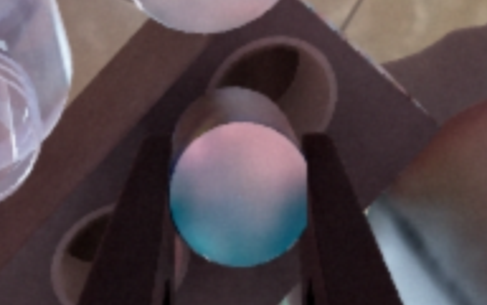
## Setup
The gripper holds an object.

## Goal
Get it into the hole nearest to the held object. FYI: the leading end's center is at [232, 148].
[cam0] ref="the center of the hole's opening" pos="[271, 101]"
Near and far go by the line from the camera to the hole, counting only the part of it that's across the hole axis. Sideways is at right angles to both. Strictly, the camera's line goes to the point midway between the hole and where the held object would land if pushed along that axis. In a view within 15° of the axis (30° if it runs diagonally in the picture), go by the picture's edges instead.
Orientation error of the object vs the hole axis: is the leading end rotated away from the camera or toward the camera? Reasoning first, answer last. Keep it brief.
Leading end at [232, 148]
20 mm back along its center line: [240, 190]
If it were straight, that would be at [279, 233]
The difference has a component of 50.1 px toward the camera
At about 7.24 px/mm, that's 50.1 / 7.24 = 6.9 mm
Its rear end leans asin(6.9 / 20) = 20° that way, so its leading end points away from the camera
=> Away

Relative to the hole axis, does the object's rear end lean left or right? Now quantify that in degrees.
Left, 3°

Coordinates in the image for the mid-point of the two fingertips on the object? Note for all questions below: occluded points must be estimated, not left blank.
[237, 158]

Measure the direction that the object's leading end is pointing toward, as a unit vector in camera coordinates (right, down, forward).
[-0.05, 0.00, 1.00]

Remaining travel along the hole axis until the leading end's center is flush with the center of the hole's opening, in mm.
4.3 mm

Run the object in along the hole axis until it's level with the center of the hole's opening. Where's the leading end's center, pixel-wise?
[224, 133]
